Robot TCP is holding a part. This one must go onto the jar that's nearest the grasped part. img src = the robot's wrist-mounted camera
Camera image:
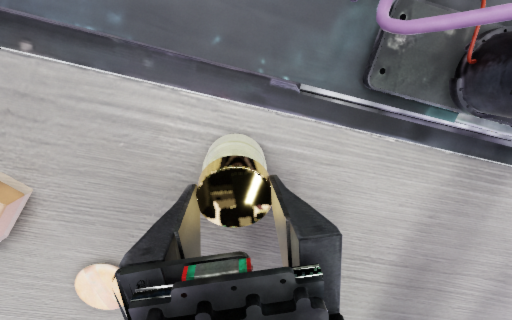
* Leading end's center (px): [234, 186]
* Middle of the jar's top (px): [234, 179]
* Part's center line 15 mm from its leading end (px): [235, 199]
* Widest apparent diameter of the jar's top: 62 px
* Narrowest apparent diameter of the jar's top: 56 px
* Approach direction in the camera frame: [-0.05, -0.32, 0.94]
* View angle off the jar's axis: 23°
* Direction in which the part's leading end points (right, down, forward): [-0.08, -0.50, 0.86]
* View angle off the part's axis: 36°
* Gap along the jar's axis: 7 mm
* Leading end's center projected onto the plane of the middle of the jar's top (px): [235, 183]
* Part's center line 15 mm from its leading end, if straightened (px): [234, 195]
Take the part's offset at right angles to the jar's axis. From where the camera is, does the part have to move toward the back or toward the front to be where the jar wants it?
front
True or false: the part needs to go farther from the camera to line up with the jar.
False
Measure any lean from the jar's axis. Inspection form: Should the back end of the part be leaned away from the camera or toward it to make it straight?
The back end should be leaned 11° toward the camera.
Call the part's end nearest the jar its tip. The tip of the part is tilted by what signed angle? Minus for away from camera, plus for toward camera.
+11°
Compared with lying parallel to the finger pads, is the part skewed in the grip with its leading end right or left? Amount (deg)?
Right, 1°
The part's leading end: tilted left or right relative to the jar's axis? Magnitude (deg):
Left, 3°
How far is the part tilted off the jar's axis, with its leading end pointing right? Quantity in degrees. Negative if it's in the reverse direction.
-3
